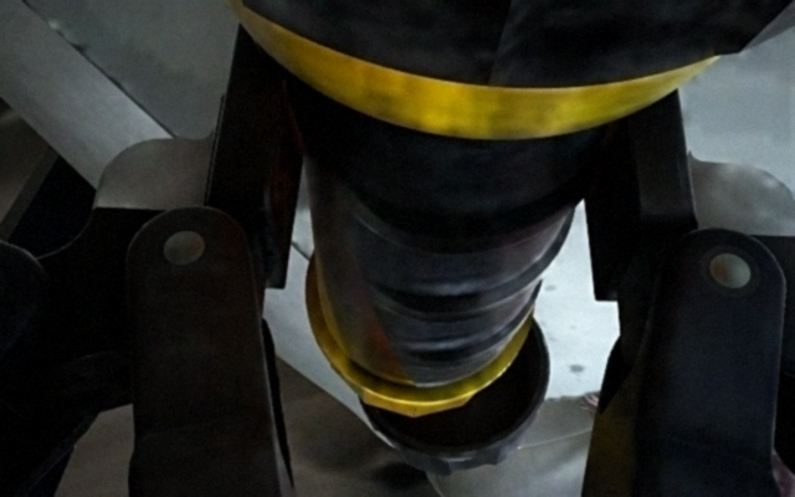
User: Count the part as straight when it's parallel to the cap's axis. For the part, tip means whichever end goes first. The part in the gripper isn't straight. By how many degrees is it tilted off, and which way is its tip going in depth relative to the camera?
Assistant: 10°, tip away from the camera

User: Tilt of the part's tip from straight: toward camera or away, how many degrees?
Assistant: Away, 10°

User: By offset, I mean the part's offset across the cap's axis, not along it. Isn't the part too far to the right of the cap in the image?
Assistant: No

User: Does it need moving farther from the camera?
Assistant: No.

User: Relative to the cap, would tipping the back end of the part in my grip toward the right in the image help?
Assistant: No

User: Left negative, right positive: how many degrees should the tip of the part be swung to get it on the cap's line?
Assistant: 5°
